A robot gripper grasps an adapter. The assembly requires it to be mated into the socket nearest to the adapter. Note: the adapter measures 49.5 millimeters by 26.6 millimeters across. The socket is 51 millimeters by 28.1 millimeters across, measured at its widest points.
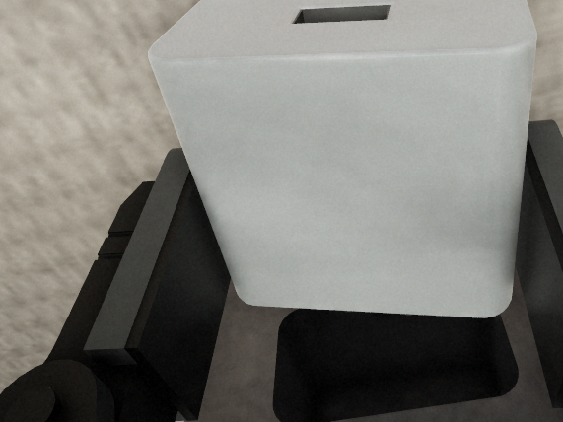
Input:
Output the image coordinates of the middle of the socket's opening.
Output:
(389, 347)

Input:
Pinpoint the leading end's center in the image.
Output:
(379, 308)

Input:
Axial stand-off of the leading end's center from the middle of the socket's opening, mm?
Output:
11 mm

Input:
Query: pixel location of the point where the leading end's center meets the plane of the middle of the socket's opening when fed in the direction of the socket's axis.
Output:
(386, 339)

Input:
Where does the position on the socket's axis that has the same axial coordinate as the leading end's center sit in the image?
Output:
(382, 315)

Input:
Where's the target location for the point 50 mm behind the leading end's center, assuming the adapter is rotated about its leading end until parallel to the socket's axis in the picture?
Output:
(332, 107)

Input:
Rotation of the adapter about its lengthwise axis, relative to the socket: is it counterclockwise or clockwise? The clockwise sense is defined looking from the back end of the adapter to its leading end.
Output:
Clockwise

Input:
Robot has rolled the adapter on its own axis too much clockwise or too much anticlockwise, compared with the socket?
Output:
clockwise

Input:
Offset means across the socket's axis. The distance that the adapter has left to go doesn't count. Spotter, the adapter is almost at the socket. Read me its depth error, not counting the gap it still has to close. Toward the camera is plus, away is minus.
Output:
-2 mm

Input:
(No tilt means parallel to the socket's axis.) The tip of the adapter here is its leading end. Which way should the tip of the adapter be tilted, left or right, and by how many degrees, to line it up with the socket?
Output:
Right, 3 degrees

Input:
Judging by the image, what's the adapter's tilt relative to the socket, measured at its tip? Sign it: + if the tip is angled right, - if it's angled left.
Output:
-3°

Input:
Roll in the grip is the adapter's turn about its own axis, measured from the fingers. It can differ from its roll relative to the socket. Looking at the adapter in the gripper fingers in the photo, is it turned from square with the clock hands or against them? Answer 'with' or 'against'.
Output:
with
